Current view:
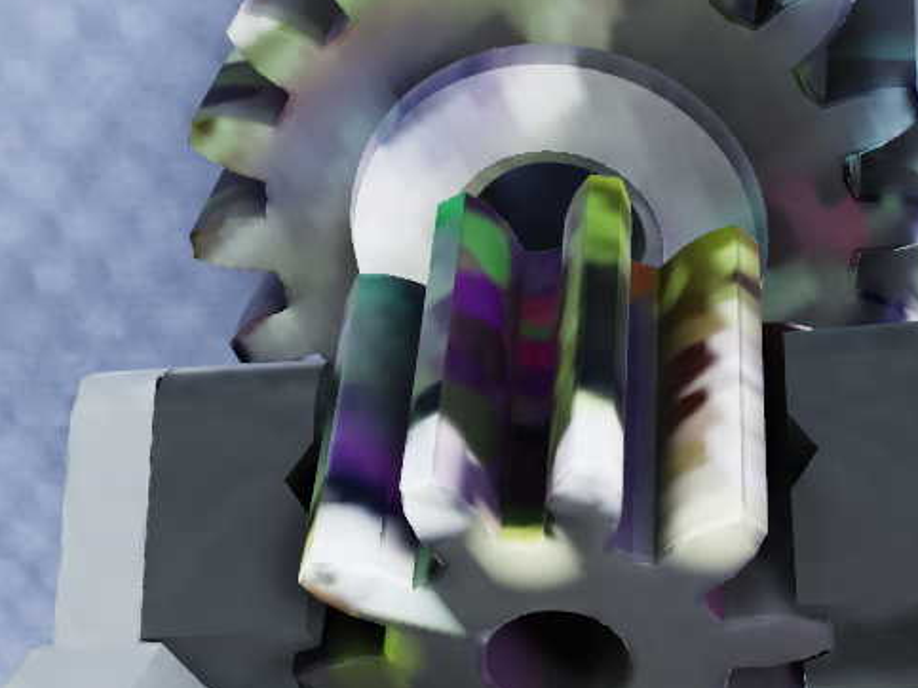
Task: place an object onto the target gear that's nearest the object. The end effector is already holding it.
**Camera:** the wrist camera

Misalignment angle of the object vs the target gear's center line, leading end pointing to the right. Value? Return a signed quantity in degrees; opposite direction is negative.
-6
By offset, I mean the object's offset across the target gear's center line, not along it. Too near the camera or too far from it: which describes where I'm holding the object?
Too far from it.
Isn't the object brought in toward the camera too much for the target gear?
No
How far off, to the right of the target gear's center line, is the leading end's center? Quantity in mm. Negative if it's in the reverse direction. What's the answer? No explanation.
3.0
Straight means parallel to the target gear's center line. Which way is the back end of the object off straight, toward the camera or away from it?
Away from the camera, by 7°.
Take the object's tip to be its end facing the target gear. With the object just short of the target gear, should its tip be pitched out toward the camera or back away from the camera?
Back away from the camera
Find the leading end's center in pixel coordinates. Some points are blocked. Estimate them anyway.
[574, 365]
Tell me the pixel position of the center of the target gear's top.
[553, 250]
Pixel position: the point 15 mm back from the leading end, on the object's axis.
[563, 534]
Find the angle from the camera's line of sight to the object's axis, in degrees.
41
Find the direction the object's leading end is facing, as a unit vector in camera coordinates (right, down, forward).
[0.08, -0.66, 0.75]
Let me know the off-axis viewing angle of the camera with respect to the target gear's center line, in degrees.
30
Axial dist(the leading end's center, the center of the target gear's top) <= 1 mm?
no
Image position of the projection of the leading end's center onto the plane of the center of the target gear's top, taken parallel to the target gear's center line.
[589, 294]
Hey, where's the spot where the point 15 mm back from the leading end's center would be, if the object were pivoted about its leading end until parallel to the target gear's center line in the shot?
[543, 504]
